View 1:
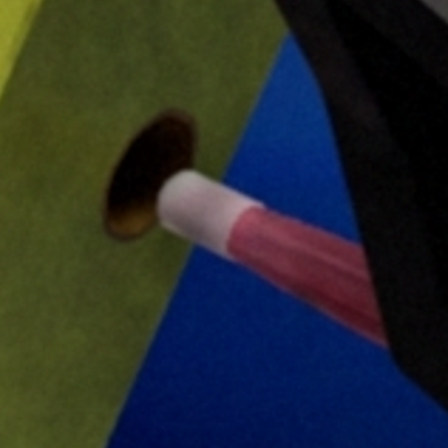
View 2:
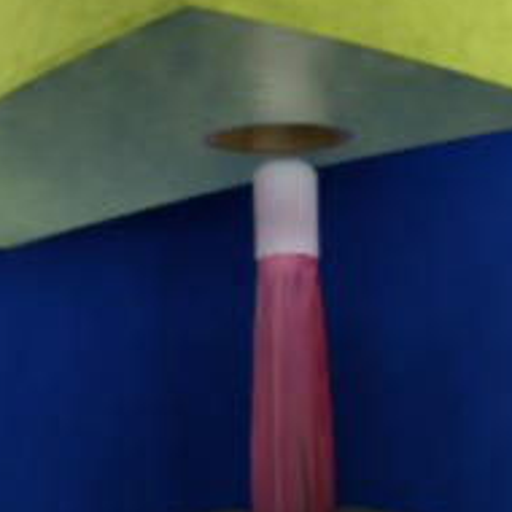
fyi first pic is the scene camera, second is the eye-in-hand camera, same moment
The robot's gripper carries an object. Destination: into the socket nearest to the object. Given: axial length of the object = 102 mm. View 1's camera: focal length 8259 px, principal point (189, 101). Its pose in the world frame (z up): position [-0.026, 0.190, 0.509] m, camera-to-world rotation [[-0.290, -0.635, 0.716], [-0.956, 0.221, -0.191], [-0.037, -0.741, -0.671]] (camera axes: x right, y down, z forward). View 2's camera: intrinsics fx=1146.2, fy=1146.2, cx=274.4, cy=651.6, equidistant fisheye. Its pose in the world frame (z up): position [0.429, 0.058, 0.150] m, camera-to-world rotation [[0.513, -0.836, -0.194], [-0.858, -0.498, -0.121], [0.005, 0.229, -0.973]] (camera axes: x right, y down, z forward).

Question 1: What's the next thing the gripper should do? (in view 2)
Tilt the object's tail end 4° away from the camera, pivoting on its leading end. Then push it straight in.
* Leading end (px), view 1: (170, 195)
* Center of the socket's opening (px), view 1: (150, 175)
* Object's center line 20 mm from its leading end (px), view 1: (358, 288)
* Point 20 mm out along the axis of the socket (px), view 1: (340, 280)
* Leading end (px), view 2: (285, 161)
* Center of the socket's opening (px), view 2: (278, 138)
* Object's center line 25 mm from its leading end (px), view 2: (291, 464)
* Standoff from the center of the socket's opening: 1.6 mm
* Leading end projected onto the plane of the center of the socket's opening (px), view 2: (284, 142)
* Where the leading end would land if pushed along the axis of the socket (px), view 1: (154, 186)
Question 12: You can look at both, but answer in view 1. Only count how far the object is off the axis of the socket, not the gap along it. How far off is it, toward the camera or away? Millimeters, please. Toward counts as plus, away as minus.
-1.6 mm
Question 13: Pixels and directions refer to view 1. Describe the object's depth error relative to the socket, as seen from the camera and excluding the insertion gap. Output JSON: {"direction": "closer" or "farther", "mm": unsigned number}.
{"direction": "farther", "mm": 1.6}
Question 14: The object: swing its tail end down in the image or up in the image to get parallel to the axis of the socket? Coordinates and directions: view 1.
Down
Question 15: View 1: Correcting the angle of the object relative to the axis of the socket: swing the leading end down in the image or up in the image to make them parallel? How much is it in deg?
Up, 2°
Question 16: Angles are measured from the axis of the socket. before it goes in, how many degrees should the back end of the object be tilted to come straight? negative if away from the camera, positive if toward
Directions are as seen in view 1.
-4°
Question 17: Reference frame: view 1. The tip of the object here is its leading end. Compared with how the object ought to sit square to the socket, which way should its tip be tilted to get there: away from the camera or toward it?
Toward it
